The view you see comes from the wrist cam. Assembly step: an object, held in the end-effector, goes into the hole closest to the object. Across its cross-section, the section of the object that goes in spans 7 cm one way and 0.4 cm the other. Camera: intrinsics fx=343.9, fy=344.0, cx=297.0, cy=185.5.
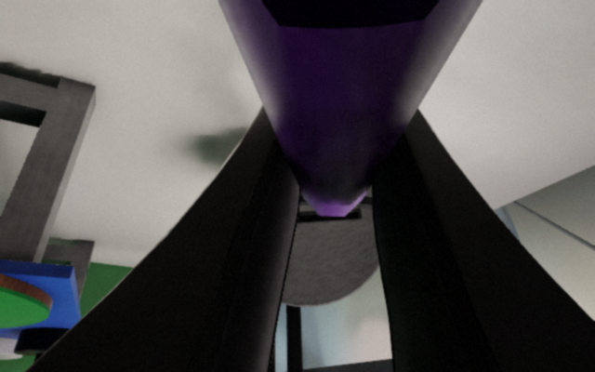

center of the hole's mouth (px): (305, 216)
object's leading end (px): (330, 217)
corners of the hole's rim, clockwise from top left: (250, 214), (360, 207), (362, 218), (250, 226)
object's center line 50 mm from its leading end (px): (331, 206)
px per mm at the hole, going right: 1.5
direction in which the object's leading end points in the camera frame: [0.09, 0.20, 0.98]
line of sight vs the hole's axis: 11 degrees
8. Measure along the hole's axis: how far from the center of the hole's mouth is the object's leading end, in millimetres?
Unclear when looking along the axis: probably 0 to 23 mm. A side view would settle it.
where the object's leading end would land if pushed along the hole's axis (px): (330, 218)
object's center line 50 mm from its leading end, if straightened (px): (332, 198)
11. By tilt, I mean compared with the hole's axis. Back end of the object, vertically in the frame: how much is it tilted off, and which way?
5°, down
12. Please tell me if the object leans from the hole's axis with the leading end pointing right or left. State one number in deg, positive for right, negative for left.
1
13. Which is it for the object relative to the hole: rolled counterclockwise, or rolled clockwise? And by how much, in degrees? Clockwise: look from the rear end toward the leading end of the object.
clockwise, 6 degrees
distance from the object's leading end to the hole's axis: 16.4 mm
